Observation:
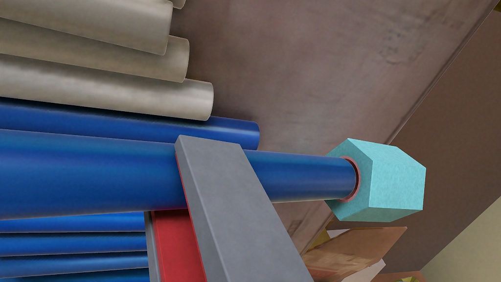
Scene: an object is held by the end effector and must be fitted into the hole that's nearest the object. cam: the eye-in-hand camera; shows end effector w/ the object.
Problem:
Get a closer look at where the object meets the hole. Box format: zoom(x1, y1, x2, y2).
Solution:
zoom(240, 100, 400, 260)
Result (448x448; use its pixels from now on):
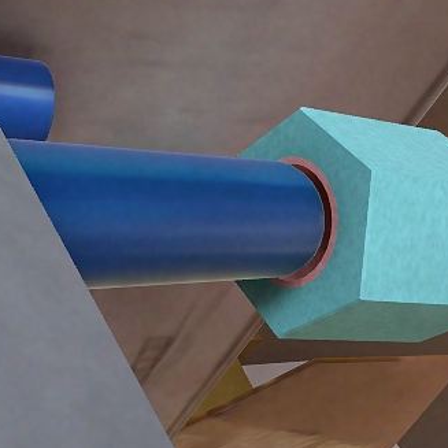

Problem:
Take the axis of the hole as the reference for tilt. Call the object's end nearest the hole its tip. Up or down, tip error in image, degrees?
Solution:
Up 3°

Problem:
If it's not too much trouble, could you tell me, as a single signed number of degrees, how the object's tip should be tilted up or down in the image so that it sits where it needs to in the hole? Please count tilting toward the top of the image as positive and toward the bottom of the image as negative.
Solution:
-3°

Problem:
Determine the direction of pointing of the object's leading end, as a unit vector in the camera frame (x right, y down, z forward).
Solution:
[0.78, 0.08, 0.63]

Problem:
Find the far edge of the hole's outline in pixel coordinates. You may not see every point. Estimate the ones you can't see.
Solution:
[249, 217]

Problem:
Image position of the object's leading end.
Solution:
[274, 218]

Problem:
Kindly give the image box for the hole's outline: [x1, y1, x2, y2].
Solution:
[249, 164, 331, 280]

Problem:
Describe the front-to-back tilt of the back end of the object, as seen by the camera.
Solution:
Leaning toward the camera

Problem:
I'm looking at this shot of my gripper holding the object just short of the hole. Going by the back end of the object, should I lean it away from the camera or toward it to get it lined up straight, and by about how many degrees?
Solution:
Away from the camera, 14°

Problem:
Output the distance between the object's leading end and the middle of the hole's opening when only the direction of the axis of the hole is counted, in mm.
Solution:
5.1 mm

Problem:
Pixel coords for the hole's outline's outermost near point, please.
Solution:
[331, 226]

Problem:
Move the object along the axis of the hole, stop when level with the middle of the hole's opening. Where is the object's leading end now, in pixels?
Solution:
[294, 220]

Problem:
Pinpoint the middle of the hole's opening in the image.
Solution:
[288, 221]

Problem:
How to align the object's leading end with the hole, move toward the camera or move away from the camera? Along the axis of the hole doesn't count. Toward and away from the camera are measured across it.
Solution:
away

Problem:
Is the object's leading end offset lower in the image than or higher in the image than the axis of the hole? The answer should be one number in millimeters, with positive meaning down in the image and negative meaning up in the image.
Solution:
-0.3

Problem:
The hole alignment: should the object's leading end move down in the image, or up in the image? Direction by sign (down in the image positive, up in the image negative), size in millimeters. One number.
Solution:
0.3

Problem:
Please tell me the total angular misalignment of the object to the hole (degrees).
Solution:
15°
